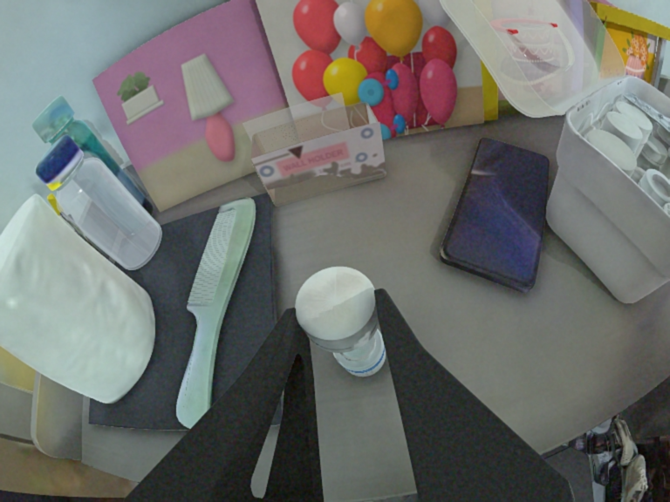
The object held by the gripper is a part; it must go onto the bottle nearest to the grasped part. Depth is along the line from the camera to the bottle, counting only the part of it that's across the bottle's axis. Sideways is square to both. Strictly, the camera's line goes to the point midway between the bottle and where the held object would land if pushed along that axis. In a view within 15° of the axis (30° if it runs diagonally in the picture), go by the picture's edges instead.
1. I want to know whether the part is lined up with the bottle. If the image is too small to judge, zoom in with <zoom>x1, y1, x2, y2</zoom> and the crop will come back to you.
<zoom>240, 240, 420, 420</zoom>
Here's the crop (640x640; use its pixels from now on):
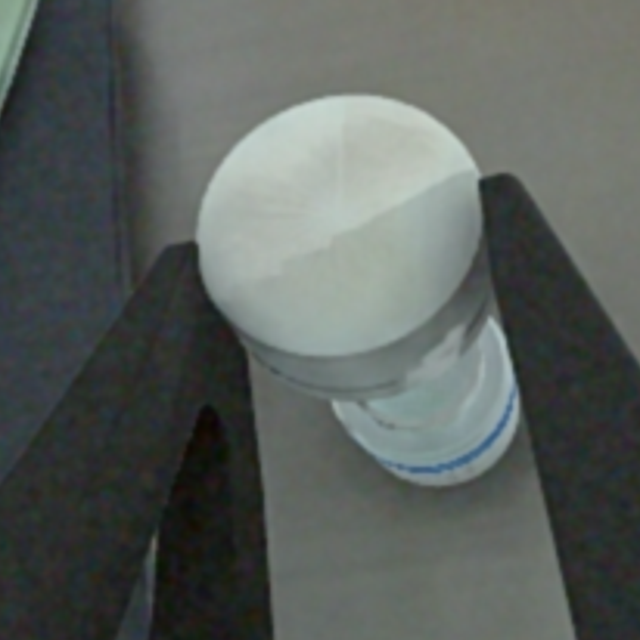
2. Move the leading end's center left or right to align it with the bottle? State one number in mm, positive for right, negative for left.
-0.3
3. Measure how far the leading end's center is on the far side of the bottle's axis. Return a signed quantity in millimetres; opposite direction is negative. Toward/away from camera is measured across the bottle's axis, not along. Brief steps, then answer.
Leading end at (362, 269), bottle at (410, 358)
Gap along the axis ≈ 55.0 mm
Pushed straight on, it lands at (431, 391)
Its miss has a component of 39.5 px to the near side
Scale that way ≈ 6.42 px/mm
Offset = 39.5 / 6.42 = 6.2 mm
Answer: -6.2
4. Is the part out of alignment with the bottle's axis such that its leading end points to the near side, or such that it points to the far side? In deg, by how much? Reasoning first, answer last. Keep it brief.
If it were straight, the part would be seen about 22° from end-on
It's seen about 26° from end-on
Its top leans 26 - 22 = 4° to the far side, so its leading end points to the near side
Answer: 4° to the near side
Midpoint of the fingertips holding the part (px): (352, 252)
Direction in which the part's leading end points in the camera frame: [0.22, 0.58, 0.79]
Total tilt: 4°
